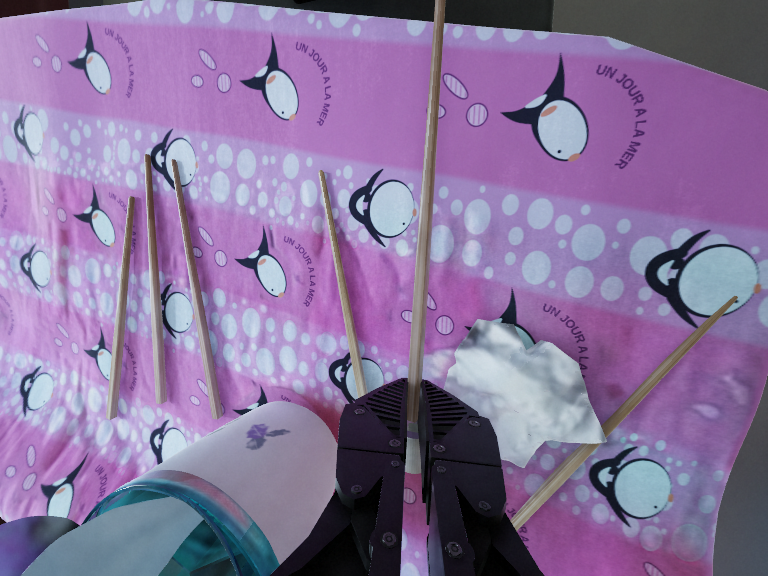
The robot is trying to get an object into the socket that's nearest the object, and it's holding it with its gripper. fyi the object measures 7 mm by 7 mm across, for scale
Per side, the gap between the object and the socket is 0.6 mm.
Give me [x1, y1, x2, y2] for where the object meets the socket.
[350, 360, 450, 460]
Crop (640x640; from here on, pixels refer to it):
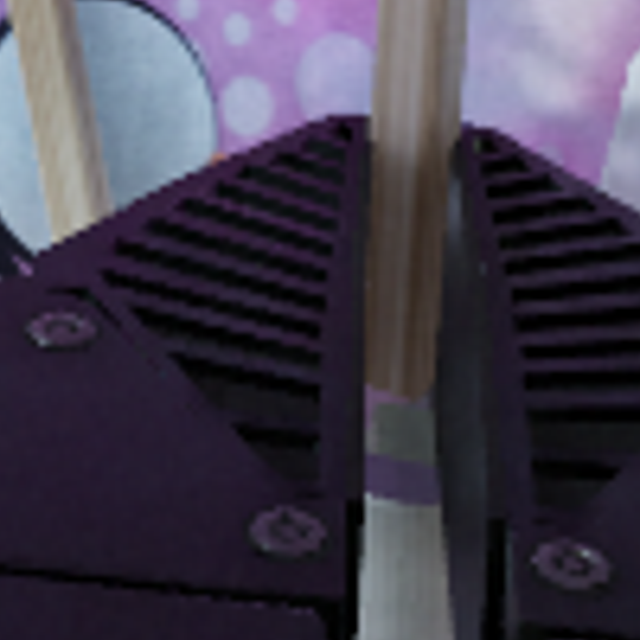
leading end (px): (397,392)
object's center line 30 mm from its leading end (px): (417,97)
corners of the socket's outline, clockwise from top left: (375,400), (459,415), (449,468), (361,451)
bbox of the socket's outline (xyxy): [361, 400, 459, 468]
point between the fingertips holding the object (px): (403,264)
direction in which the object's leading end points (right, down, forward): [-0.05, 0.99, 0.15]
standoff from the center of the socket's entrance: 2.9 mm
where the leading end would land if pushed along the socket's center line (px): (396,420)
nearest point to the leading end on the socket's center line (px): (413,404)
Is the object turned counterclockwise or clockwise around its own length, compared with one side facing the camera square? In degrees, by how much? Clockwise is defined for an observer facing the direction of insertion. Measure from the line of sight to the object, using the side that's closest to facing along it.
Hard to tell from this view: probably between 42.0° clockwise and 9.0° clockwise. A closer look or another angle would help.
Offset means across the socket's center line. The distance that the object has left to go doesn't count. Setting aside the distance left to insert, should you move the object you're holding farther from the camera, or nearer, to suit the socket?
Nearer
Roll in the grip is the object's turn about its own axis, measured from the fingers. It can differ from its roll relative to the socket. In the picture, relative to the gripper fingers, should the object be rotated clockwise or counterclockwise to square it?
It should be rotated counterclockwise.
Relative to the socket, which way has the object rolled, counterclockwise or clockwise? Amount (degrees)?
Hard to tell from this view: somewhere between 26.0° clockwise and 7.0° counterclockwise. A closer look or another angle would help.
